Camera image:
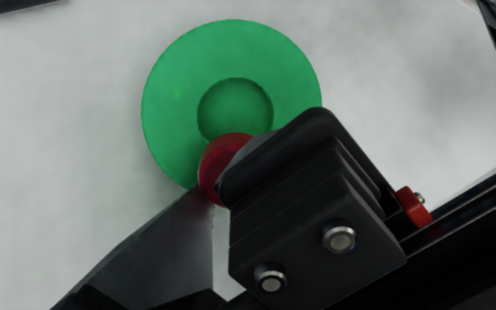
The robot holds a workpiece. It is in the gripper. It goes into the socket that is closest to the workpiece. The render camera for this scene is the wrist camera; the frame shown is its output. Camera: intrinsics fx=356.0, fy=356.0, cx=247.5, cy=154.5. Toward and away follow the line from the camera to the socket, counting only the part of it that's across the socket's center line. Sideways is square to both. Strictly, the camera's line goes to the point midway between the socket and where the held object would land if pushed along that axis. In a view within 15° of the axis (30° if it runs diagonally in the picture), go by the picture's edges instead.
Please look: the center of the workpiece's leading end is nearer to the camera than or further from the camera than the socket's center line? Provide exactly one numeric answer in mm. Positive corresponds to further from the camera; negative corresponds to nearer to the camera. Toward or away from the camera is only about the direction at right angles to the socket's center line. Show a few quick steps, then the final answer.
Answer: Leading end at (236, 165), socket at (235, 117)
Gap along the axis ≈ 7.6 mm
Pushed straight in, it lands at (234, 159)
Its miss has a component of 36.2 px further from the camera
Scale that way ≈ 2.19 px/mm
Offset = 36.2 / 2.19 = 16.5 mm
So: 16.5
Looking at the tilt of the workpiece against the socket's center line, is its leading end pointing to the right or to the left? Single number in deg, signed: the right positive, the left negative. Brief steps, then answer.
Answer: Leading end at (236, 165)
10 mm back along its center line: (235, 177)
If it were straight, that would be at (240, 173)
The difference has a component of 6.0 px to the left
At about 2.51 px/mm, that's 6.0 / 2.51 = 2.4 mm
Its tail end leans asin(2.4 / 10) = 14° that way, so its leading end points to the right
So: 14
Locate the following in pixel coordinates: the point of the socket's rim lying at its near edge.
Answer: (216, 82)
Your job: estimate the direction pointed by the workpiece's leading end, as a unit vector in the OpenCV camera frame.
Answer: [0.00, -0.46, 0.89]
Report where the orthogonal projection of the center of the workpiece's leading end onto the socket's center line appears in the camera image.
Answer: (238, 120)
